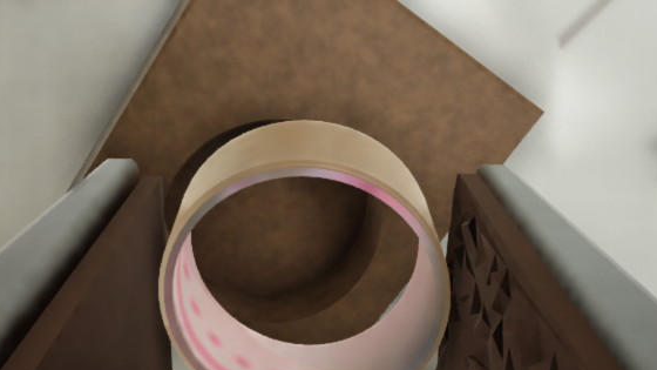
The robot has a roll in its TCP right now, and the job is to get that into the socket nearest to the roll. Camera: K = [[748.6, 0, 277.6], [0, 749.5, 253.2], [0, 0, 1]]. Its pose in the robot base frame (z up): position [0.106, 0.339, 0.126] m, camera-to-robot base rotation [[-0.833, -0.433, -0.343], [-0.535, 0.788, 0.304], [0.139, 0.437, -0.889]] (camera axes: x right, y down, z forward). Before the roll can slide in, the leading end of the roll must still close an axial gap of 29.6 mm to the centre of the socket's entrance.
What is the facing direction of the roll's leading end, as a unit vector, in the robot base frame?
[-0.18, -0.05, -0.98]
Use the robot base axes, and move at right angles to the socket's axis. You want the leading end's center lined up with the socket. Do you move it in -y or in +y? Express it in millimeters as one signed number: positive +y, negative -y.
9
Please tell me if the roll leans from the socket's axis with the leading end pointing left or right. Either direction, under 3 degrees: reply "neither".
Right
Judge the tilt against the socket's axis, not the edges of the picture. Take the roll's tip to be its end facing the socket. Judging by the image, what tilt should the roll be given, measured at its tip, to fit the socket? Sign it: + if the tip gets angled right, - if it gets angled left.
-9°
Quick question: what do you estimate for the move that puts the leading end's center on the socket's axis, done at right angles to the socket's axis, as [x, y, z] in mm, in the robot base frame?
[-6.1, 9.0, 0.0]
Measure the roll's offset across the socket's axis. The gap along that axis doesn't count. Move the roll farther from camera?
Yes
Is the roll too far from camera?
No
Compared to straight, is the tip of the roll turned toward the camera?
No
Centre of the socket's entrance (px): [273, 228]
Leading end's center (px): [302, 246]
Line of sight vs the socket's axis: 25 degrees
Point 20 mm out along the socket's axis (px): [292, 285]
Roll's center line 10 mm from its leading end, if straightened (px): [317, 283]
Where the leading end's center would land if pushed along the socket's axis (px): [271, 167]
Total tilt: 11 degrees
